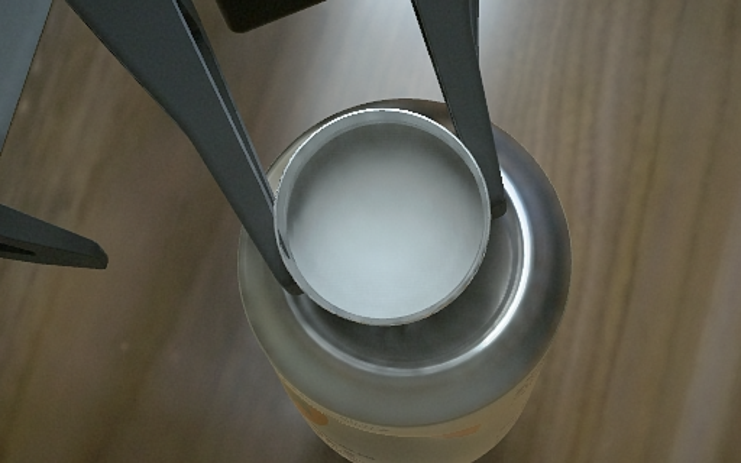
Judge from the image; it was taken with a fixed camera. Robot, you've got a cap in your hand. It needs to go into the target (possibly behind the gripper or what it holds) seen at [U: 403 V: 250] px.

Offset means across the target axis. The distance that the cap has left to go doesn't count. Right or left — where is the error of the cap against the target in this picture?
Left
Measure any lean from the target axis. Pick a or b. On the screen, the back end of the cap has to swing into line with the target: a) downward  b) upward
b
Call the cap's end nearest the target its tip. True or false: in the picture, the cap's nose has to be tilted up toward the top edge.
False
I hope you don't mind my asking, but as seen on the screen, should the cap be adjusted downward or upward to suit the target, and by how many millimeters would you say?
Downward, 3 mm
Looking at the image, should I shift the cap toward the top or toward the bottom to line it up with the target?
Shift it toward the bottom of the image.
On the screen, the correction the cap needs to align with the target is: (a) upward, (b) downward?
(b) downward
